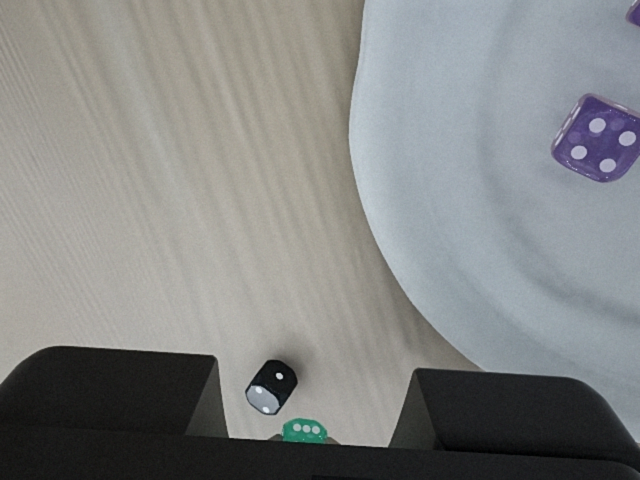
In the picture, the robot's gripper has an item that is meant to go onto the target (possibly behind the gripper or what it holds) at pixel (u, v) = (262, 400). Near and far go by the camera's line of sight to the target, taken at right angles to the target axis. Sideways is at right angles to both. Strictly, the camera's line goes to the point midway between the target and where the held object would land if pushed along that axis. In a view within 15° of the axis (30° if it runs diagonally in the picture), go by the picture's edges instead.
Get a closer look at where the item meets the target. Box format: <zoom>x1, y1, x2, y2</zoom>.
<zoom>180, 250, 410, 480</zoom>
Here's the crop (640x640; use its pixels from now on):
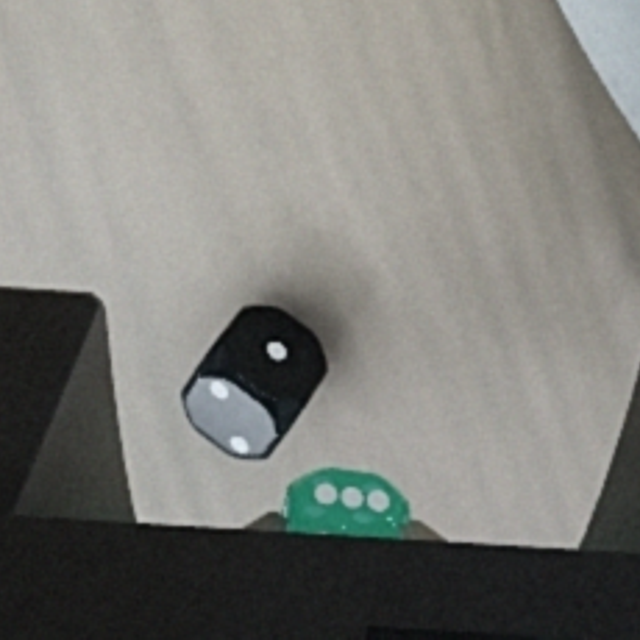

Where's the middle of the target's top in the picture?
(229, 417)

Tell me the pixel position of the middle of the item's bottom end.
(343, 499)

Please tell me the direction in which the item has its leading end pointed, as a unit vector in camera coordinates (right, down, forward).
[0.03, -0.59, 0.81]

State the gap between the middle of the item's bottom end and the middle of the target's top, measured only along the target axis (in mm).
4.4

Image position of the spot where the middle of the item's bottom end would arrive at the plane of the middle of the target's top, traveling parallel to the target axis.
(358, 472)

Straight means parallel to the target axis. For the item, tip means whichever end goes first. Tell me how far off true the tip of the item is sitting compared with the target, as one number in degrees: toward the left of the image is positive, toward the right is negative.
23.6°

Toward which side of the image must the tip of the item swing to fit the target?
Right

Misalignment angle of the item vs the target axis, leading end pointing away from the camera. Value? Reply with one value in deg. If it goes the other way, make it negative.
-1.0

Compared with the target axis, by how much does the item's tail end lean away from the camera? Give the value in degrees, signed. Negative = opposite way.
1.0

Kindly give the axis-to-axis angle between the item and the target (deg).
23.6
